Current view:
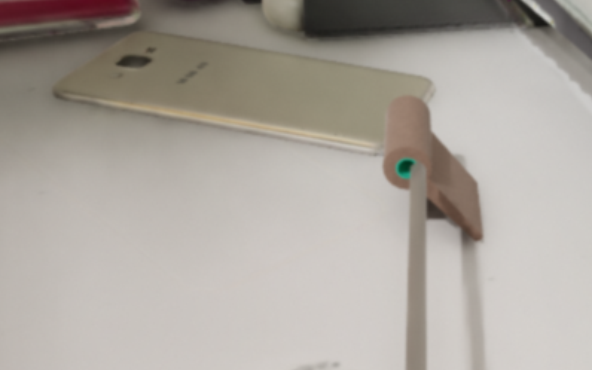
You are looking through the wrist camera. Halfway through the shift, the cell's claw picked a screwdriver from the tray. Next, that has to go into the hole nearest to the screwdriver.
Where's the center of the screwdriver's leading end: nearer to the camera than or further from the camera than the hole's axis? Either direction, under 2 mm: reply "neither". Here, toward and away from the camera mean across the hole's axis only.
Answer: Nearer
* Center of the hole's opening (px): (407, 168)
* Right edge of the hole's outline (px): (417, 168)
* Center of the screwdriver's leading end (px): (418, 161)
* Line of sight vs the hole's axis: 29°
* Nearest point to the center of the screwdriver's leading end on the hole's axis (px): (407, 183)
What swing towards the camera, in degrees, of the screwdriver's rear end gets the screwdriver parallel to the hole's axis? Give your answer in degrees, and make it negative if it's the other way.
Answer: 0
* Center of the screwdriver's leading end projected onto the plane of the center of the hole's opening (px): (418, 146)
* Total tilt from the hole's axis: 0°
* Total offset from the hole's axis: 8.8 mm
